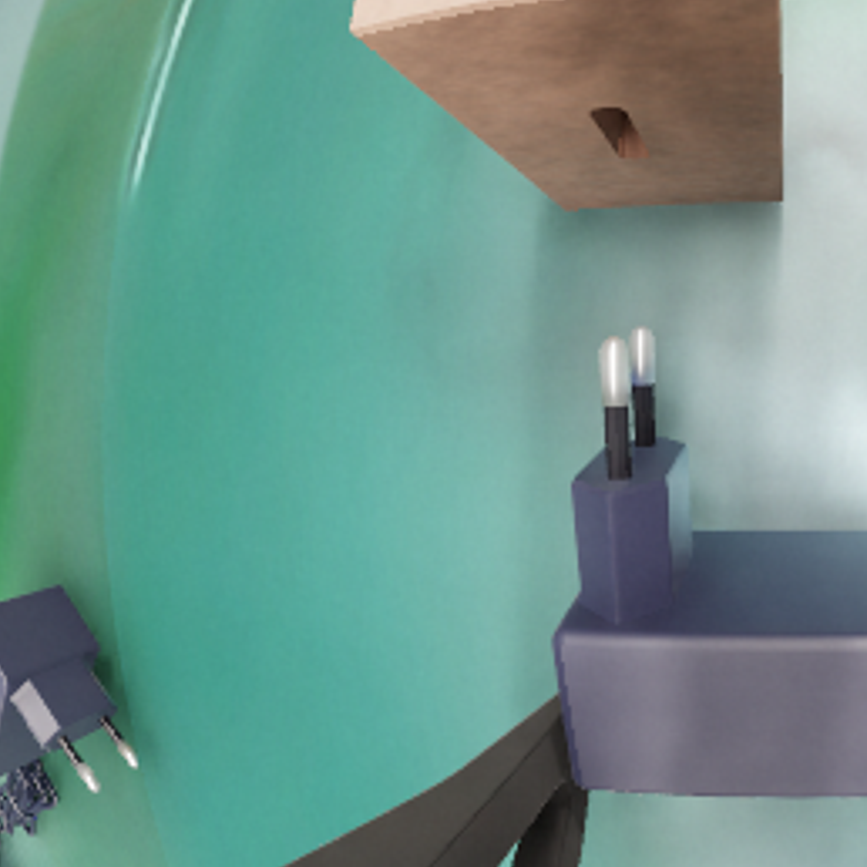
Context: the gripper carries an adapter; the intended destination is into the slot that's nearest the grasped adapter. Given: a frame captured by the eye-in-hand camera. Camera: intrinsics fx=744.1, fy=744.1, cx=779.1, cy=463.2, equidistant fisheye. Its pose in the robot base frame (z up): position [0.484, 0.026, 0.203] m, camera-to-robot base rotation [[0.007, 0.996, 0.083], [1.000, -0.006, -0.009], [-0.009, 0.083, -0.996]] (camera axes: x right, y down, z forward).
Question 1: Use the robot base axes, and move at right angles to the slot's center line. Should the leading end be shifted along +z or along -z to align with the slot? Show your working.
Move right ≈ -1.5 mm, along [0.00, 0.98, -0.22]
Move to the far side ≈ 4.6 mm, along [0.00, -0.22, -0.98]
z: -1.5 × -0.22 + 4.6 × -0.98 = -4.2 mm
=> -z
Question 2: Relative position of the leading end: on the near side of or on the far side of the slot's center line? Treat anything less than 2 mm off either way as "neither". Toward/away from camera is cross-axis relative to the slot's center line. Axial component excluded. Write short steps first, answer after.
Leading end at x=628, y=331, slot at x=622, y=135
Gap along the axis ≈ 31.4 mm
Pushed straight in, it lands at x=632, y=125
Its miss has a component of 10.4 px to the near side
Scale that way ≈ 2.27 px/mm
Offset = 10.4 / 2.27 = 4.6 mm
=> Near side
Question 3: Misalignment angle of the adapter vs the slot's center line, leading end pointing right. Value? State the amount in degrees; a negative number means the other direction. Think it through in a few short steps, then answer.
Leading end at x=628, y=331
50 mm back along its center line: x=646, y=644
If it were straight, that would be at x=638, y=667
The difference has a component of 9.9 px right
At about 6.34 px/mm, that's 9.9 / 6.34 = 1.6 mm
Its tail end leans asin(1.6 / 50) = 2° that way, so its leading end points left
=> -2
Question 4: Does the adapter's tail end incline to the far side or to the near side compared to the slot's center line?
Far side
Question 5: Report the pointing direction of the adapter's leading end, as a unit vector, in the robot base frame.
[-0.98, 0.01, 0.18]
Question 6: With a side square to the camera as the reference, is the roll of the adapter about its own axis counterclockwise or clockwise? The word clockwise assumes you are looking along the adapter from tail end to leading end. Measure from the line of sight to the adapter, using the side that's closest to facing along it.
Counterclockwise
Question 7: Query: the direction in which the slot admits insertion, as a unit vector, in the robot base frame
[-1.00, 0.00, 0.00]
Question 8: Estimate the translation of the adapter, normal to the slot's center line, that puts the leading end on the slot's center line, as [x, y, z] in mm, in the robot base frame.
[0.0, -2.5, -4.2]
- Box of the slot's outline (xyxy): [590, 107, 649, 159]
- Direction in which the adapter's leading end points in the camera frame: [0.00, -0.97, -0.26]
